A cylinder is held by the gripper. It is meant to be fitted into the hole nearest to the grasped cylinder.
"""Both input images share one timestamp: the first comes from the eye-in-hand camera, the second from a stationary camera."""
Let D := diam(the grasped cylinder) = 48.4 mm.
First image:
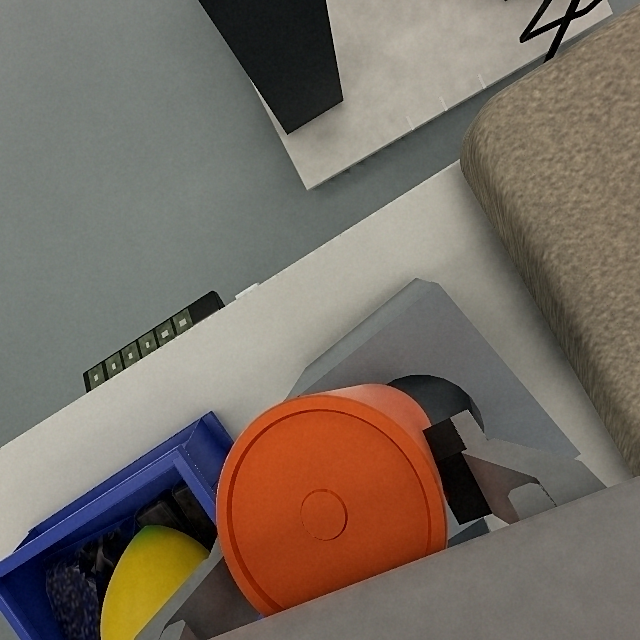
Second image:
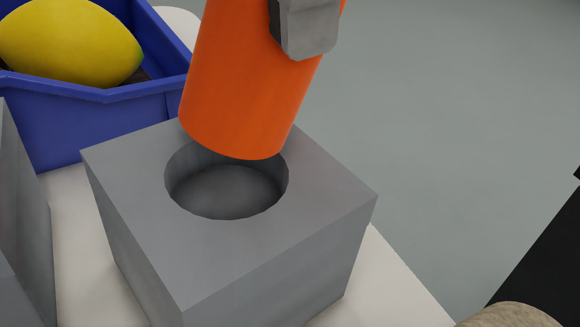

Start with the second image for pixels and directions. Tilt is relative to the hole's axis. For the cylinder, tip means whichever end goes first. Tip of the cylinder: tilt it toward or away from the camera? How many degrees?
Away, 5°

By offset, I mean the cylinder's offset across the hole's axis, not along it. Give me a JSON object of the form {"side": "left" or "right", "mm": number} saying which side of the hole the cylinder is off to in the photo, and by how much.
{"side": "right", "mm": 2.0}

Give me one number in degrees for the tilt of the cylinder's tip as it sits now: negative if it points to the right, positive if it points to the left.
+16°

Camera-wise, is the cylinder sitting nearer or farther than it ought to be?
farther

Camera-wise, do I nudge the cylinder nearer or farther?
nearer
